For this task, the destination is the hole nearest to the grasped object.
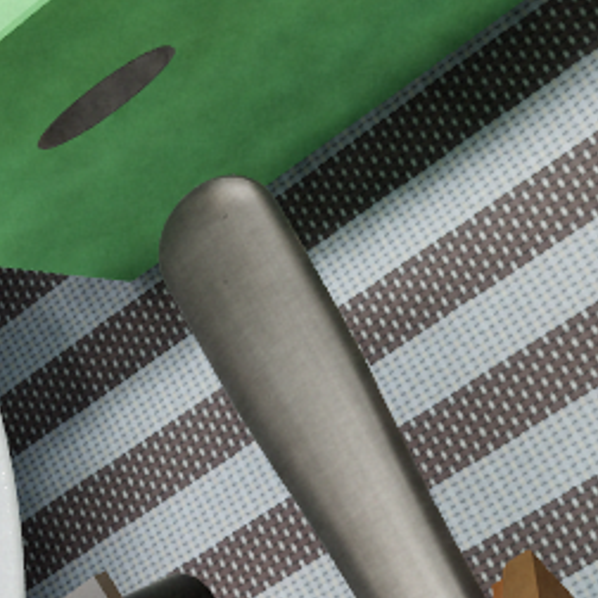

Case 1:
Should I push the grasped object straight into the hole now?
No. Tilt the grasped object's tail end 8 deg away from the camera, pivoting on its leading end. Move the grasped object 4.5 mm left and 3.8 mm towards the camera. Then guide it straight in.
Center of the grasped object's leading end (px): (192, 192)
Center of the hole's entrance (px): (105, 98)
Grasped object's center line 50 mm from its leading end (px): (366, 506)
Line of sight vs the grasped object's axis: 62 deg
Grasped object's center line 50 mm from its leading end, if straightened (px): (369, 517)
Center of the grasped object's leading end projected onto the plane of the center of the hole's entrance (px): (138, 93)
